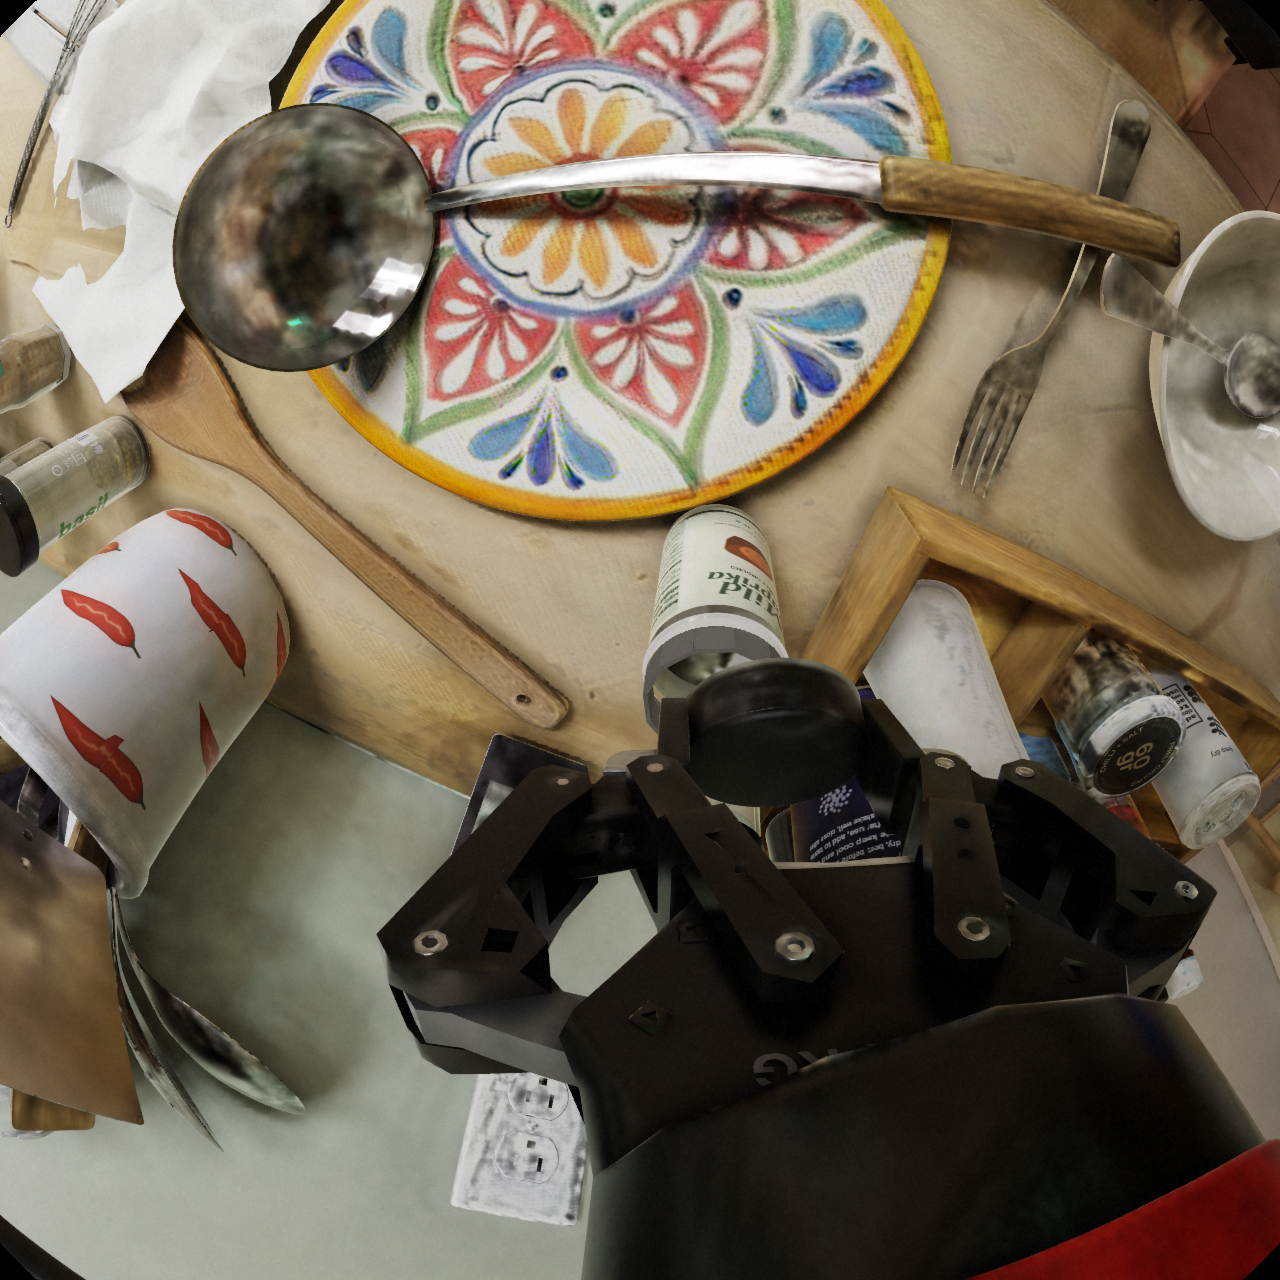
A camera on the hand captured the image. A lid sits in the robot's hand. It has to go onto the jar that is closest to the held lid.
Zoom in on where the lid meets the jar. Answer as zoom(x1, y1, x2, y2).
zoom(490, 480, 960, 950)
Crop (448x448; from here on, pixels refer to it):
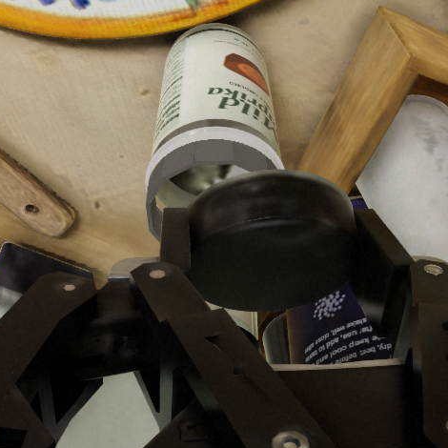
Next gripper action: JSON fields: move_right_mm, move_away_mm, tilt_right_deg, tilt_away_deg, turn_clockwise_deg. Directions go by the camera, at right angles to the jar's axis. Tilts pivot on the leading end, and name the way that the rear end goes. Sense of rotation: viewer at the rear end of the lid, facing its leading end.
{"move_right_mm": -15.8, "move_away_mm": 6.5, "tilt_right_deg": -1, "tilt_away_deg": -12, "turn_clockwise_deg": 0}
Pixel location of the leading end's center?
x=267, y=225
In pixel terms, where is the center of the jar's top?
x=215, y=216
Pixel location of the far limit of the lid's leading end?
x=266, y=270
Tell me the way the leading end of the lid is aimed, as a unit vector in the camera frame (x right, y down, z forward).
[0.04, -0.73, 0.68]
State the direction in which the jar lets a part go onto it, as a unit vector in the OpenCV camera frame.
[0.10, -0.58, 0.81]
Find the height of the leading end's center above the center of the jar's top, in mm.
12.5 mm
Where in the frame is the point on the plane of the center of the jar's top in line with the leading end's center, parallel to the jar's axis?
x=264, y=198
